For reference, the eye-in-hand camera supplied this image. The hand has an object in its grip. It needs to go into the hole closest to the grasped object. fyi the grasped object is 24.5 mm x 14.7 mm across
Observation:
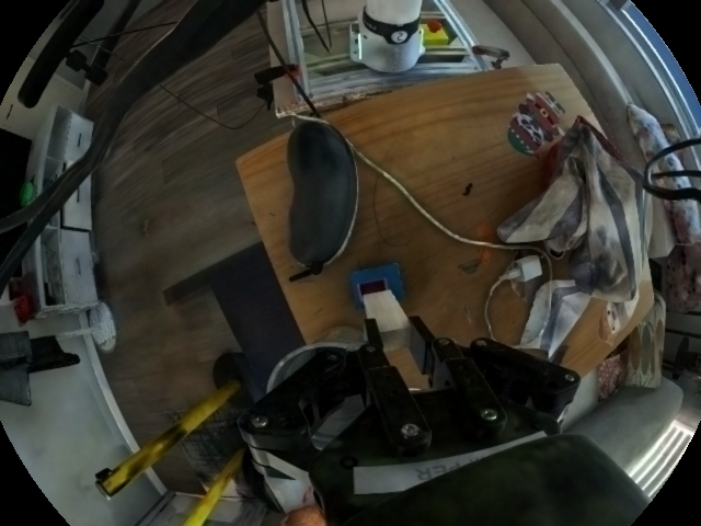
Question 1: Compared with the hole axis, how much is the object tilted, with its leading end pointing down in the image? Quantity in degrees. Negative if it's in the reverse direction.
-13

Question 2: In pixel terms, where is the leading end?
(377,299)

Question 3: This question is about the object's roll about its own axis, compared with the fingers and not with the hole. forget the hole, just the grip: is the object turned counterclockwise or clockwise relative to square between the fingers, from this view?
counterclockwise

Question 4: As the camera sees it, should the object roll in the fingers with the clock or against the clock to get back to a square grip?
with the clock

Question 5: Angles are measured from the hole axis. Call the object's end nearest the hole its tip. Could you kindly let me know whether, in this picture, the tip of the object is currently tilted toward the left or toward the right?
The tip is tilted toward the left.

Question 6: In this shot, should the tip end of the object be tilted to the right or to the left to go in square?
It should be tilted to the right.

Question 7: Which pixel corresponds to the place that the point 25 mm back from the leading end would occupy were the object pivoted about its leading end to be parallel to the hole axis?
(379,303)

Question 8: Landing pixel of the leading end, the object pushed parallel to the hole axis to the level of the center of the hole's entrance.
(376,297)

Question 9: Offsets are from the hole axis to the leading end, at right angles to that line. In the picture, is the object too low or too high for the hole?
It's too low in the picture.

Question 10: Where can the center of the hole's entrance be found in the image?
(373,290)

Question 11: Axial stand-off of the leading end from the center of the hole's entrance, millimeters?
Unclear when looking along the axis: probably 15 to 42 mm. A look from the side would help.
